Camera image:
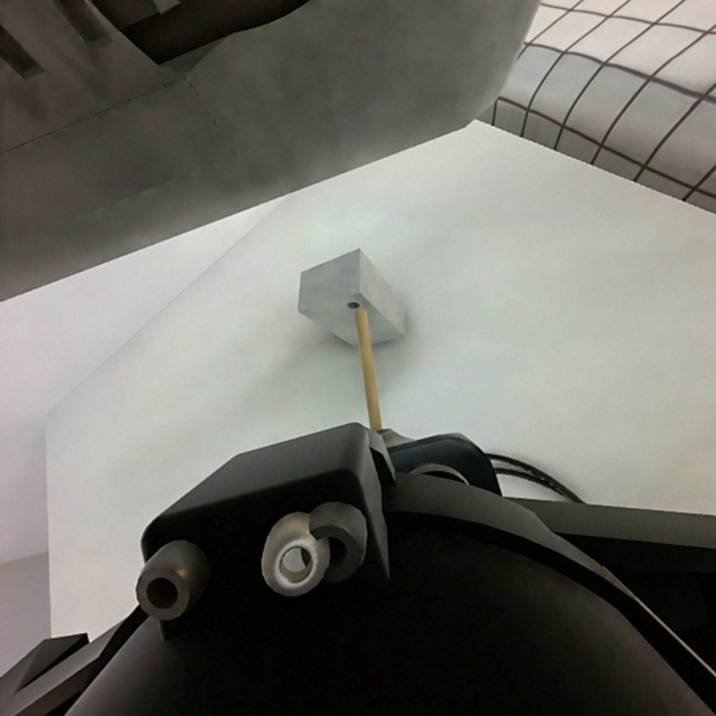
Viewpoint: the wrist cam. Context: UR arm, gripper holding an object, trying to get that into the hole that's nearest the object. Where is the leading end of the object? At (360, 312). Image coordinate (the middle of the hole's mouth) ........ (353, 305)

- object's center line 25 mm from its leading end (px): (365, 353)
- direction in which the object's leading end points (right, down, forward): [-0.12, -0.93, 0.34]
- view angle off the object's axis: 61 degrees
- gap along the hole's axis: 7 mm
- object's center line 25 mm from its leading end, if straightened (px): (360, 353)
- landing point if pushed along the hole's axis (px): (360, 301)
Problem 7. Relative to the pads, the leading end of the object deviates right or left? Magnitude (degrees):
right, 7 degrees
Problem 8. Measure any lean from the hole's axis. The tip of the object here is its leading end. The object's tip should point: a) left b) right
b
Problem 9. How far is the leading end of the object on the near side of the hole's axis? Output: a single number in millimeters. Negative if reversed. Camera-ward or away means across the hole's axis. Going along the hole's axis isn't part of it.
4
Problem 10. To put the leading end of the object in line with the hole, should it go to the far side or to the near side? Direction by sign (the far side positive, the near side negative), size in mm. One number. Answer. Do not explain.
4
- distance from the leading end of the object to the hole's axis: 6 mm
